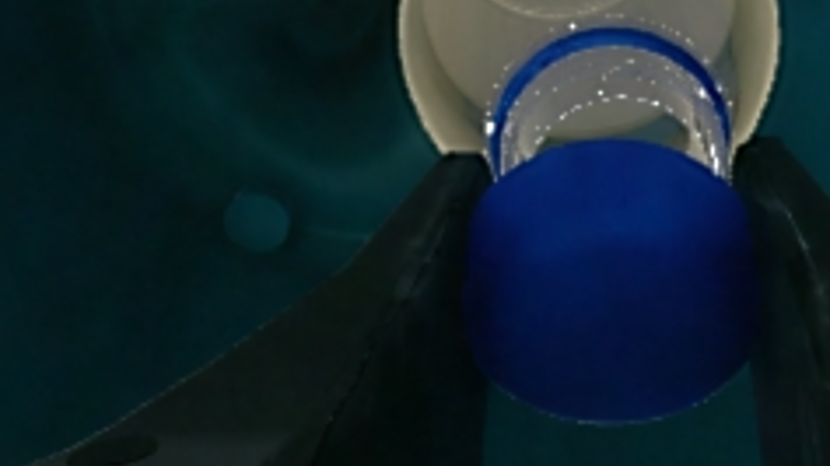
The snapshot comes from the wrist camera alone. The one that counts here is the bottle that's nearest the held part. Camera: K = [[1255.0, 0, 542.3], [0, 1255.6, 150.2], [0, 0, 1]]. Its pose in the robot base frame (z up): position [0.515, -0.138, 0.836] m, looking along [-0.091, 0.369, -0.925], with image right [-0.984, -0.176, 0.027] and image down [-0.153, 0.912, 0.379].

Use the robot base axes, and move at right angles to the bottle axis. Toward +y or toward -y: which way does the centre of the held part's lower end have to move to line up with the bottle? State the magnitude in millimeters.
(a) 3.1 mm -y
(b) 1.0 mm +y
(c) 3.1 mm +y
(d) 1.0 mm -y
d
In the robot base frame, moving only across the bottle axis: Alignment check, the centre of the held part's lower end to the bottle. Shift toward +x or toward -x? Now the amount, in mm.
-x, 2.1 mm
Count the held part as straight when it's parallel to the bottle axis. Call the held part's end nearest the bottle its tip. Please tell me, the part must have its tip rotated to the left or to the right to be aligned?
To the left.
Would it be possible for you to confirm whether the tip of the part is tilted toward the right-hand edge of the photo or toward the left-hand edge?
It is tilted toward the right-hand edge.
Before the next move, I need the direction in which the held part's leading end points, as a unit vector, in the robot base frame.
[0.01, -0.30, -0.96]
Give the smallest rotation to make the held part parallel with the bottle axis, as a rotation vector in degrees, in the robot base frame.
[17, 0, 0]
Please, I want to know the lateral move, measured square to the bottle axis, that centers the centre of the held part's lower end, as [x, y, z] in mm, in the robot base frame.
[-2.1, -1.0, 0.0]
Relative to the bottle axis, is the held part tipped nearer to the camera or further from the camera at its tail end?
further
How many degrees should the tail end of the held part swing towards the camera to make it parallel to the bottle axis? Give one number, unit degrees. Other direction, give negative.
16
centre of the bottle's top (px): (619, 187)
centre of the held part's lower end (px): (609, 248)
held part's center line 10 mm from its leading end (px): (611, 317)
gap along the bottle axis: 14.7 mm
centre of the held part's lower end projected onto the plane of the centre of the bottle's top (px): (599, 192)
